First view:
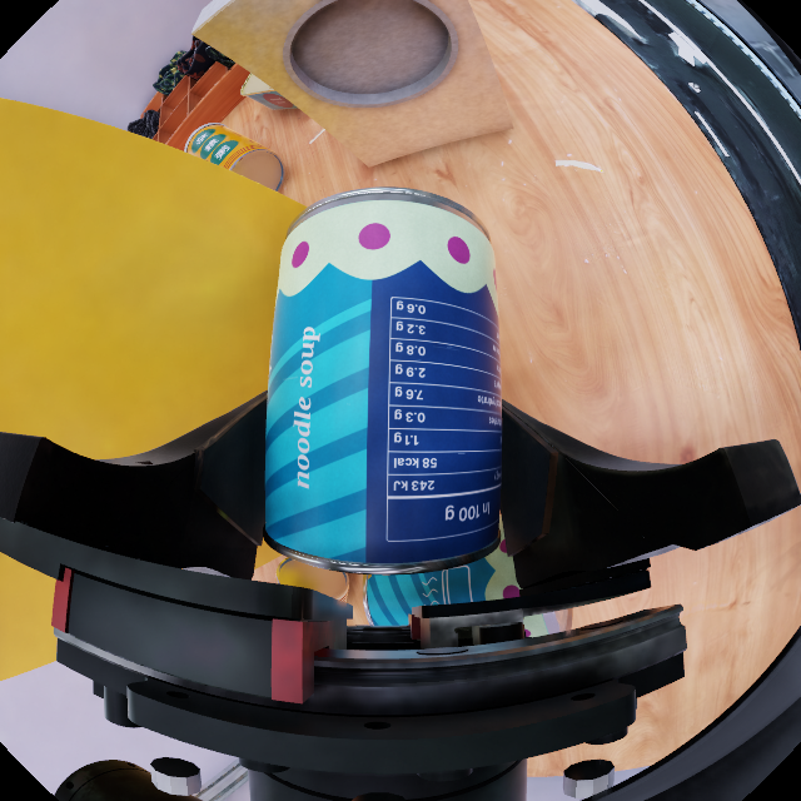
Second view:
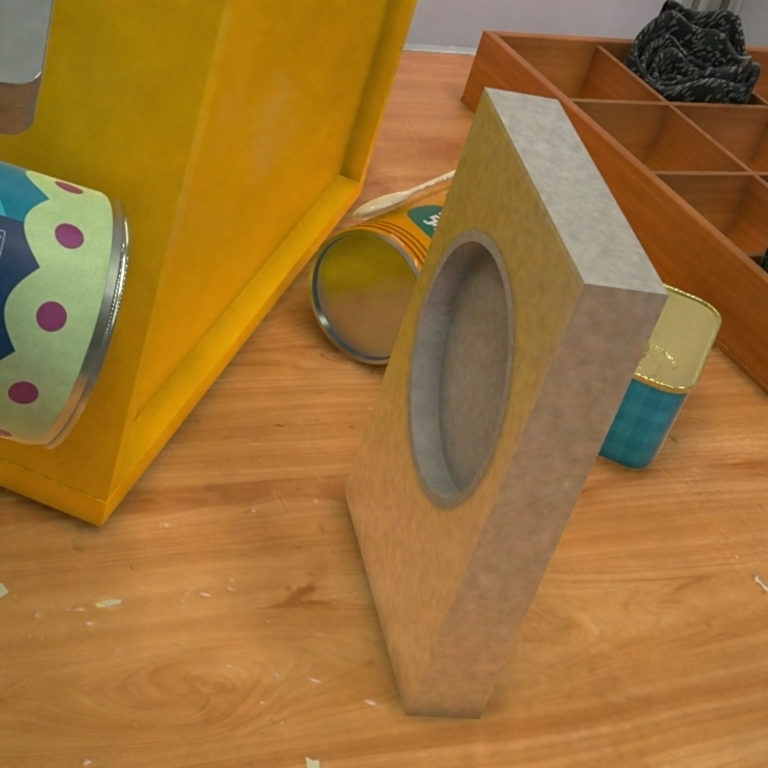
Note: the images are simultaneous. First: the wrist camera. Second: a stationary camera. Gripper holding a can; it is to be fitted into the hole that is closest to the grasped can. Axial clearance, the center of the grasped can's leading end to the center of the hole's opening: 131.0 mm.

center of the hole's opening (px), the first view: (371, 54)
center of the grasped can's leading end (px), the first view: (388, 250)
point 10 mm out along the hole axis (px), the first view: (371, 64)
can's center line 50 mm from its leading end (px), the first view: (384, 368)
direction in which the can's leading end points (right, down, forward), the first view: [0.02, -0.99, 0.11]
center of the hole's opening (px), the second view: (456, 368)
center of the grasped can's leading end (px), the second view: (84, 323)
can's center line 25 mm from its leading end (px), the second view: (9, 302)
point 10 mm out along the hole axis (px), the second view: (430, 365)
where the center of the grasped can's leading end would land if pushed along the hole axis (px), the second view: (457, 367)
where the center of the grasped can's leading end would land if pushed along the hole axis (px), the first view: (371, 54)
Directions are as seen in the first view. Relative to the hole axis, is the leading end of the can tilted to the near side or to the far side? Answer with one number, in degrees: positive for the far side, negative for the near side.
+8
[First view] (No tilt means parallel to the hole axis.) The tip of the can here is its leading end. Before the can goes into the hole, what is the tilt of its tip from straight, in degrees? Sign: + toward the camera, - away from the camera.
-8°
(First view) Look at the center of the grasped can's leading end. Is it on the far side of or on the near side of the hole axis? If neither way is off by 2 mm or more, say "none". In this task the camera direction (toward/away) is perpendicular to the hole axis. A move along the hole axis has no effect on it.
none
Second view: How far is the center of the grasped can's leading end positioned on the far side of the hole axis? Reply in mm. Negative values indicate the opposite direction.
-0.6
